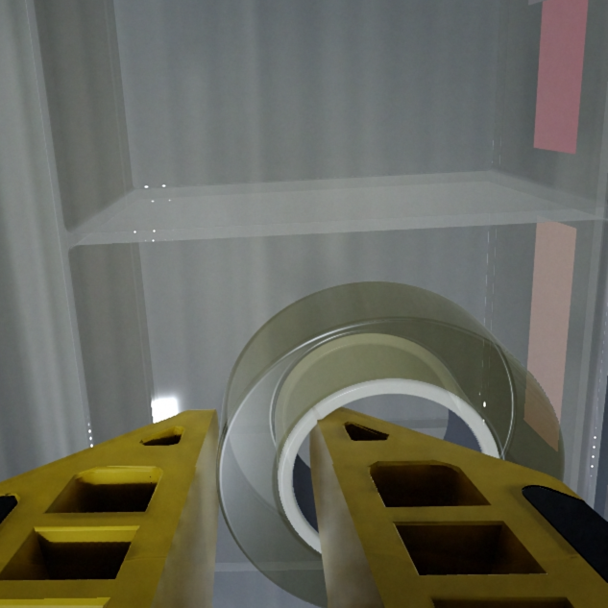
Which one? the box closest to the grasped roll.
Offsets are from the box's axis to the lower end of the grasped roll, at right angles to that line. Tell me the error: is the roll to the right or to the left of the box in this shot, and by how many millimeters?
To the right, 4.6 millimeters

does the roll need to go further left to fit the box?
yes

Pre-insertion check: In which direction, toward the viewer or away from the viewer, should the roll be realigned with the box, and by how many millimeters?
Toward the viewer, 2.8 mm
